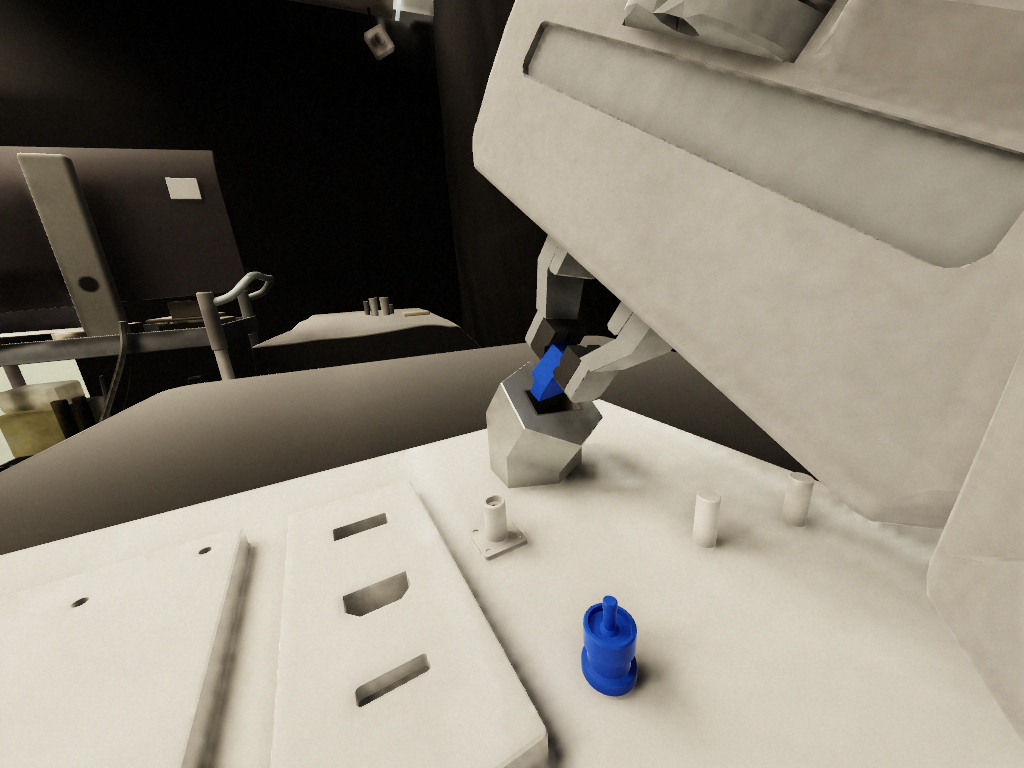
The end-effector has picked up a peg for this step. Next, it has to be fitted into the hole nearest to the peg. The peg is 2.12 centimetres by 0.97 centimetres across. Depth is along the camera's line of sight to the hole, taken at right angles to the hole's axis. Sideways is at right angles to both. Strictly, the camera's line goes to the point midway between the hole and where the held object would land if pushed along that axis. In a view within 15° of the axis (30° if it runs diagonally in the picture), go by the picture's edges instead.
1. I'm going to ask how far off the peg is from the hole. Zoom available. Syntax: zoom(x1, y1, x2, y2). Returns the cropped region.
zoom(460, 340, 620, 500)
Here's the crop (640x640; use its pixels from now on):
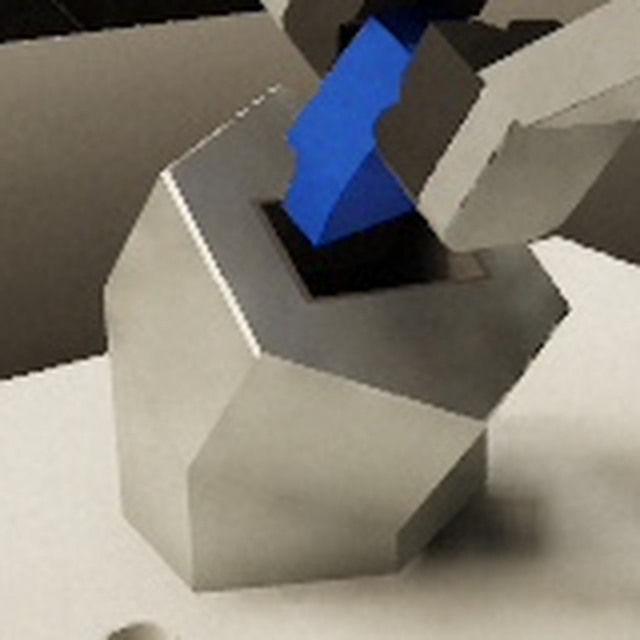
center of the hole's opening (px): (374, 239)
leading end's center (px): (360, 202)
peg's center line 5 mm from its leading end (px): (373, 171)
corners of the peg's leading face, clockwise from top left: (280, 205), (400, 162), (437, 200), (316, 246)
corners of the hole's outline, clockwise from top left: (258, 202), (428, 187), (485, 275), (312, 298)
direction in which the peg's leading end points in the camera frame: [-0.23, 0.70, 0.68]
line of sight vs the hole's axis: 50.6°
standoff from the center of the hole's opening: 0.76 cm
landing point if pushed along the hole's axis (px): (332, 246)
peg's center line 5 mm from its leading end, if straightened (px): (379, 172)
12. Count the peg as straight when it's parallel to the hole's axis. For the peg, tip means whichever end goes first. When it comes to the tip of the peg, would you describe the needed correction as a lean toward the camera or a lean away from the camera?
Toward
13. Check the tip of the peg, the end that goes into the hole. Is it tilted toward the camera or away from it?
Away from it
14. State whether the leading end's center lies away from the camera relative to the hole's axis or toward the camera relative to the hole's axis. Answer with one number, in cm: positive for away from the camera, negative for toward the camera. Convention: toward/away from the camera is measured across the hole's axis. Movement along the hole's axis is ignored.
-0.50
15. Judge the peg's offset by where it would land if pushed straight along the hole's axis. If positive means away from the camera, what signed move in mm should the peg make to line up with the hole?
+5.0 mm
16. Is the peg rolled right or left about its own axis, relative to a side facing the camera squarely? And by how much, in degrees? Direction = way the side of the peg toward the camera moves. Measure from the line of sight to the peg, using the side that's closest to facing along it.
34.7° left
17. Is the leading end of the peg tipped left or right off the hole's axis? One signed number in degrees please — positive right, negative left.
6.6
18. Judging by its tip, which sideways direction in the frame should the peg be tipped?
Left
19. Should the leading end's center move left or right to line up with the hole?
right
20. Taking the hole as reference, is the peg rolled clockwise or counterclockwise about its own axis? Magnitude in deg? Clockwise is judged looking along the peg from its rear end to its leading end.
10.0° counterclockwise
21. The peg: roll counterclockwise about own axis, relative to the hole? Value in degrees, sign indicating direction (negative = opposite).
10.0
